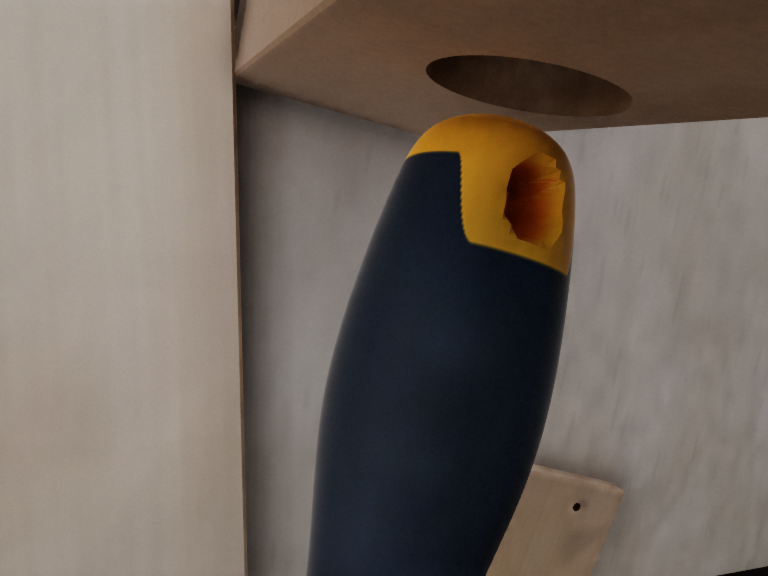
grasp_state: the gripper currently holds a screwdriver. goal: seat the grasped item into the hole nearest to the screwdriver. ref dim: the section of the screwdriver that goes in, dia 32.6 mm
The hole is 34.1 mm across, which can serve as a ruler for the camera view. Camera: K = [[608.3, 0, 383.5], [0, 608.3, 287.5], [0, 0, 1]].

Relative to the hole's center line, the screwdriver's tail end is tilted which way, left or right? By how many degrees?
1° left
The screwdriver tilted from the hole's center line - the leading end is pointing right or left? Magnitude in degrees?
1° right
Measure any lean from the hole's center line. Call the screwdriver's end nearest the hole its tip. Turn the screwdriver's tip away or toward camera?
toward
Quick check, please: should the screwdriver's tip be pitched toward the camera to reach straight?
Yes
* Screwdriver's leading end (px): [500, 126]
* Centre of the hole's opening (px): [525, 89]
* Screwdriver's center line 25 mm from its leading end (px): [464, 273]
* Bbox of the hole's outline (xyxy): [425, 55, 633, 116]
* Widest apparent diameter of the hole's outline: 210 px
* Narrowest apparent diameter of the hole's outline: 52 px
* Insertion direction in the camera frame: [0.21, -0.97, -0.12]
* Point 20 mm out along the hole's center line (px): [497, 210]
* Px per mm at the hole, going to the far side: 1.5
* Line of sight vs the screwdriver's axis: 69°
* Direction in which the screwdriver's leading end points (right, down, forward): [0.25, -0.97, 0.07]
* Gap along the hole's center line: 7 mm
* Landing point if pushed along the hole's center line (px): [510, 85]
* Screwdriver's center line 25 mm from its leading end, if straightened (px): [466, 275]
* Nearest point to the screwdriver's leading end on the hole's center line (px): [515, 130]
